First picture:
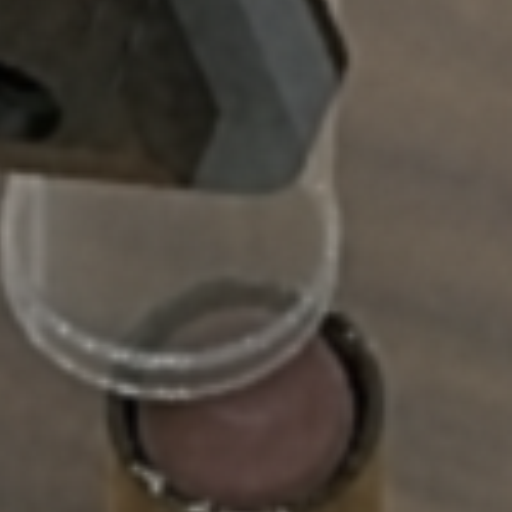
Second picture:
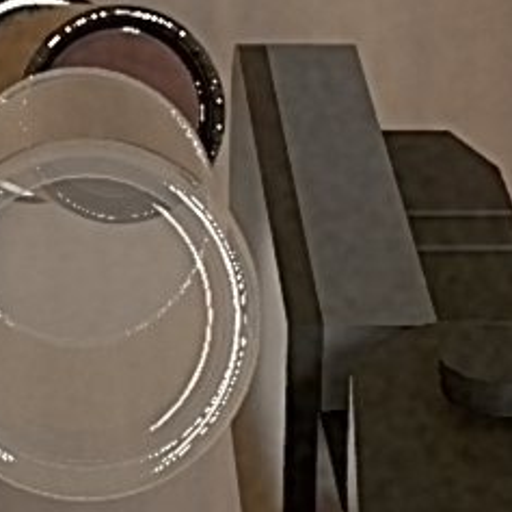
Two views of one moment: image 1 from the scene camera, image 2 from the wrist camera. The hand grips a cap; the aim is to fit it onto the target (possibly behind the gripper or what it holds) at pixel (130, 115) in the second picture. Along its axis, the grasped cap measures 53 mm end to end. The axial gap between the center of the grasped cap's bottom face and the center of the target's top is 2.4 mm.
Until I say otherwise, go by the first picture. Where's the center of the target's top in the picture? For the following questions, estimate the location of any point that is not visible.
(244, 374)
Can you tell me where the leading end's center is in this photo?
(169, 261)
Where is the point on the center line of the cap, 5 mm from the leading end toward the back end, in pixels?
(170, 206)
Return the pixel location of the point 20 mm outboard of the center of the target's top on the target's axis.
(241, 208)
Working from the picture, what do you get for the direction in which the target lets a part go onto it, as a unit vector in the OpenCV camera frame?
[0.02, 0.49, 0.87]
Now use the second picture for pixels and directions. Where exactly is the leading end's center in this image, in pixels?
(79, 203)
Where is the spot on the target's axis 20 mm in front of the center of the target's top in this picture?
(190, 129)
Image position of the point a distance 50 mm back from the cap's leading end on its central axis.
(85, 312)
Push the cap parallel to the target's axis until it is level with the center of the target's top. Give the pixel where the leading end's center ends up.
(73, 201)
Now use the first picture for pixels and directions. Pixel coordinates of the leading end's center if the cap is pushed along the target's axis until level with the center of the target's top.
(169, 280)
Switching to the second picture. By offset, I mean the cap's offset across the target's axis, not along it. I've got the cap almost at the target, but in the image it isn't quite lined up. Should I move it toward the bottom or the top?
top
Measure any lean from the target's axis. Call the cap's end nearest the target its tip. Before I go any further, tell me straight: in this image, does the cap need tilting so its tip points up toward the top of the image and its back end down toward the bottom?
No
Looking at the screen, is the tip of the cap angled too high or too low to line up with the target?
Too high
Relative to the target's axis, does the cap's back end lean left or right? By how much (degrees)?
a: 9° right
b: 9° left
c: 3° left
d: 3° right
b
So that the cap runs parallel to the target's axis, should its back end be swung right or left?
Right
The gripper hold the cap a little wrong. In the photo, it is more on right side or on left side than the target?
Left side
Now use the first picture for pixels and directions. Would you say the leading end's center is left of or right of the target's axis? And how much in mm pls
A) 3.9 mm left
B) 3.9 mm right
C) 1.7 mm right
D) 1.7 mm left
A
